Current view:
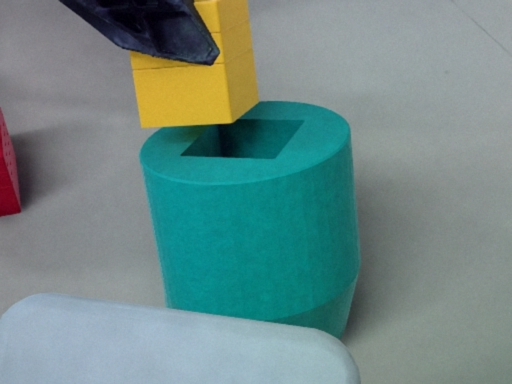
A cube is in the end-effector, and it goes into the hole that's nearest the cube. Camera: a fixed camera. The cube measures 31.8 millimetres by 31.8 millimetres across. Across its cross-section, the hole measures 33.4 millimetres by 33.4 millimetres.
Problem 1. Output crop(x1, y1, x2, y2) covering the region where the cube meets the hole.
crop(20, 0, 320, 300)
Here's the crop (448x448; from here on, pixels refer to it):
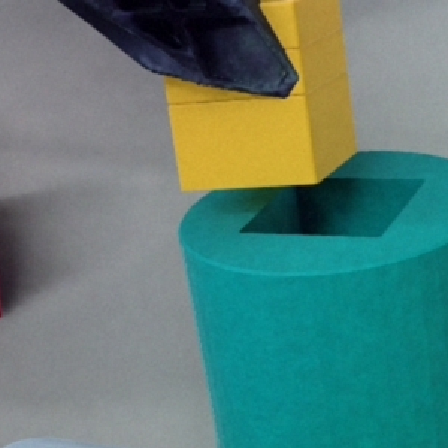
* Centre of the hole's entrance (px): (334, 205)
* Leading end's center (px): (271, 171)
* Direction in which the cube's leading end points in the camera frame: [0.12, 0.95, 0.28]
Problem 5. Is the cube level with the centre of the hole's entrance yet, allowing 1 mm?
No
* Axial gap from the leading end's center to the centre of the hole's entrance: 8.3 mm
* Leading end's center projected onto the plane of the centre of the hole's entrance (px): (277, 204)
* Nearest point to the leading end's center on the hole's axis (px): (330, 171)
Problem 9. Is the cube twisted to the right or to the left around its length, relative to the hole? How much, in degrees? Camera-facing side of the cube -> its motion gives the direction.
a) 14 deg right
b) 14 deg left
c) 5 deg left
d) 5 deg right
d
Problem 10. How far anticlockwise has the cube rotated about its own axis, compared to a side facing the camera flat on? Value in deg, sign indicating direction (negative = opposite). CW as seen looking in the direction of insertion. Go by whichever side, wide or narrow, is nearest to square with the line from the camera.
-21
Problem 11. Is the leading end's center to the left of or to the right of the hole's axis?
Left
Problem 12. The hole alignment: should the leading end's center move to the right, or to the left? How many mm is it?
Right, 13.0 mm
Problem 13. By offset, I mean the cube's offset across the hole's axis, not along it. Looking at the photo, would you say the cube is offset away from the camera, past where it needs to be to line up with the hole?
Yes
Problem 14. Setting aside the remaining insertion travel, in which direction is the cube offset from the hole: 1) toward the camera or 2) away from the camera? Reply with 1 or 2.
2
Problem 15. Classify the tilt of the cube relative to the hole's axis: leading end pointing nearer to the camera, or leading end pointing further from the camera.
Nearer
